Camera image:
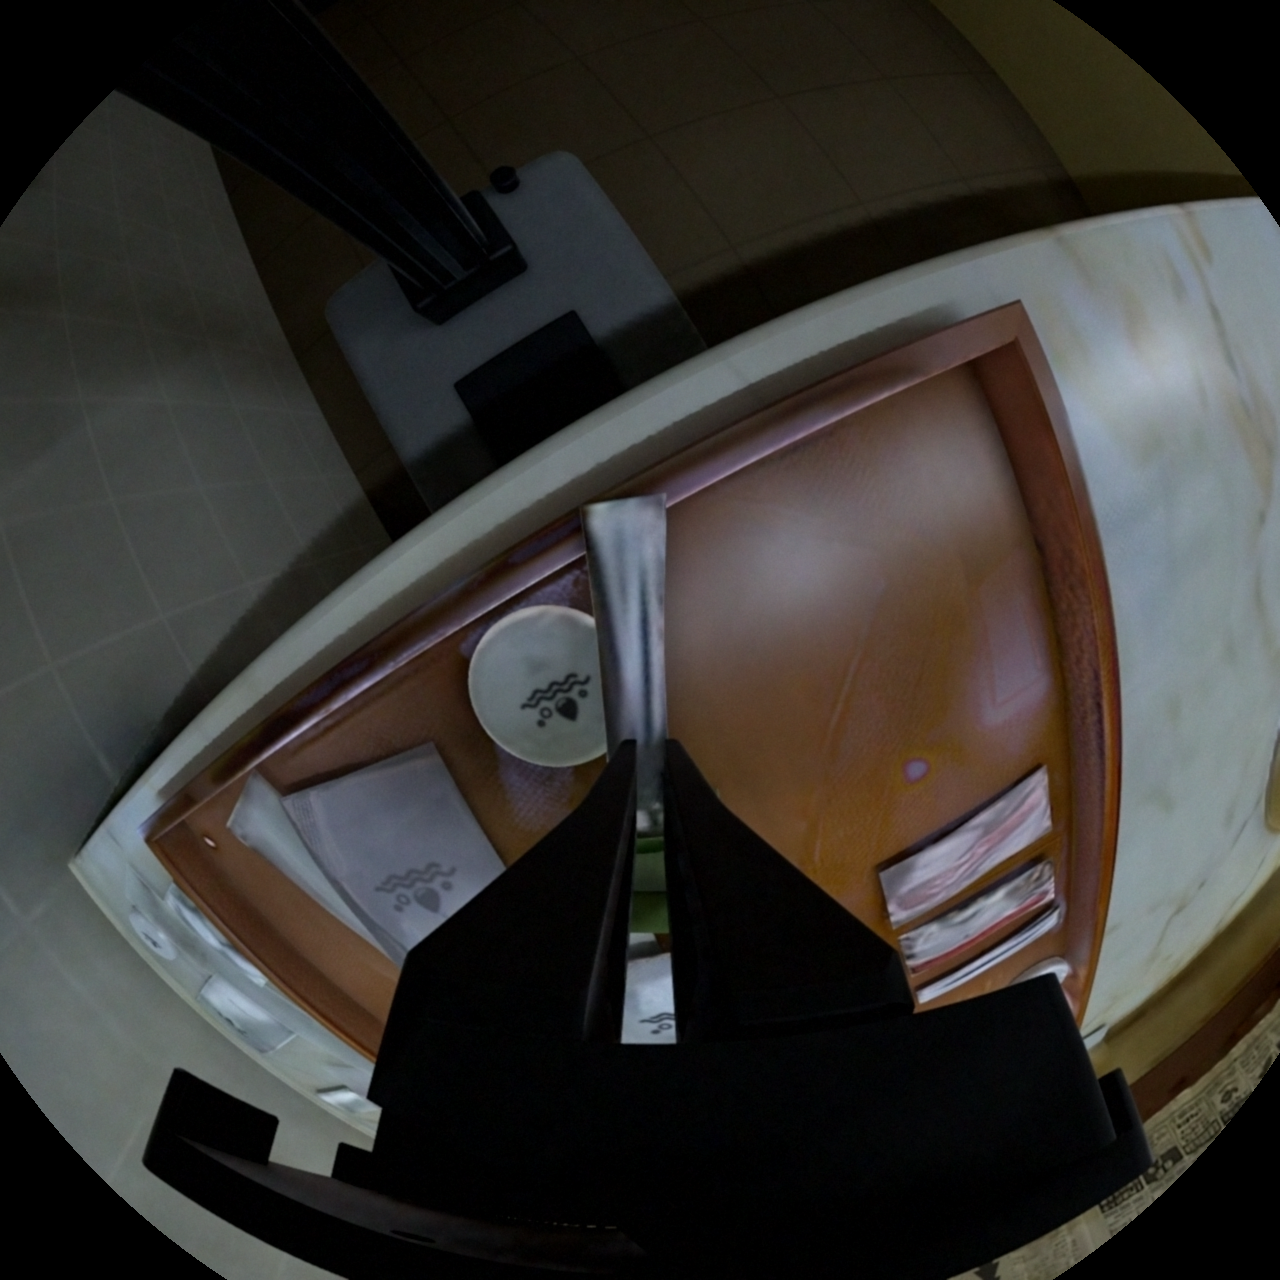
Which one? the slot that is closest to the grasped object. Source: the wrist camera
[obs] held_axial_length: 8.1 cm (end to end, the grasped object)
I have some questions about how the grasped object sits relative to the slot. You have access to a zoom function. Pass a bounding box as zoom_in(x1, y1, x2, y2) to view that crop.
zoom_in(490, 570, 790, 870)
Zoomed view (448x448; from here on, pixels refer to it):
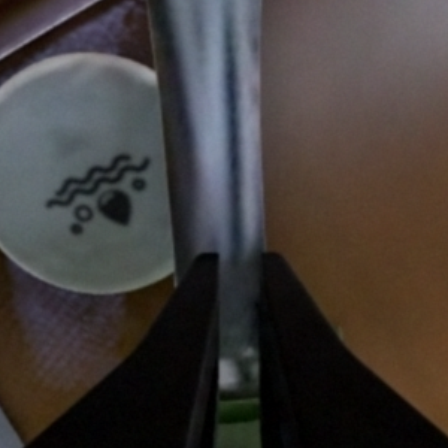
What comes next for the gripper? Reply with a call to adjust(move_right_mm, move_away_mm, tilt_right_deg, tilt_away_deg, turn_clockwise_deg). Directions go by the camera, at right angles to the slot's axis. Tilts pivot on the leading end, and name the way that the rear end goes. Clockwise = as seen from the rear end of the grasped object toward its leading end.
adjust(-0.4, -2.1, 0, 0, 0)
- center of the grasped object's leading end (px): (230, 404)
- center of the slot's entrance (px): (228, 413)
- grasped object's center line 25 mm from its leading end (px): (221, 275)
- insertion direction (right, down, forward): [0.05, 0.95, 0.30]
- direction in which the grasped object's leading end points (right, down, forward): [0.05, 0.95, 0.30]
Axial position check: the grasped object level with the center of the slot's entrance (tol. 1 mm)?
yes
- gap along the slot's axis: 0.2 mm
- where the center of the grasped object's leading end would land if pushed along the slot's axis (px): (230, 405)
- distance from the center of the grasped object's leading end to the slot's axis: 2.1 mm
